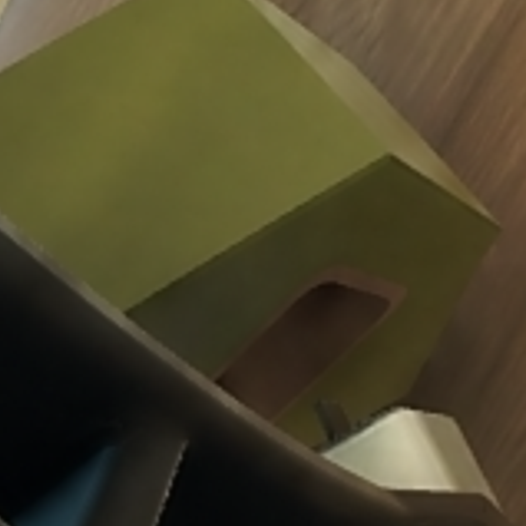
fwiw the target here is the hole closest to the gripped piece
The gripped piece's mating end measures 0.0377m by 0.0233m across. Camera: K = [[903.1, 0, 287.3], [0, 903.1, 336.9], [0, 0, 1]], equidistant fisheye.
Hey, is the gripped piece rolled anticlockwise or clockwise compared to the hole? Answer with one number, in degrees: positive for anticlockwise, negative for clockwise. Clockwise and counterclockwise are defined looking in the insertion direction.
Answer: 1

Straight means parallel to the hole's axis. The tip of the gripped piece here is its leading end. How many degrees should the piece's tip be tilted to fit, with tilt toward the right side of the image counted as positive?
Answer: -9°

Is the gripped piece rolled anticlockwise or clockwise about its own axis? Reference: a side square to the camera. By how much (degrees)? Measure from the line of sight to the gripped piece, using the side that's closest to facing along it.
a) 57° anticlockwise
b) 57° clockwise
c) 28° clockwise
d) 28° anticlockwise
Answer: d

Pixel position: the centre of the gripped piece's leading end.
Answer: (292, 426)

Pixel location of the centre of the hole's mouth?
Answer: (265, 383)

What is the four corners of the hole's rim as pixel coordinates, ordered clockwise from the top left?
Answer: (125, 468), (319, 277), (398, 301), (224, 462)

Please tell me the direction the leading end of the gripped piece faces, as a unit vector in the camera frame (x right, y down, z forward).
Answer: [-0.40, -0.82, 0.41]
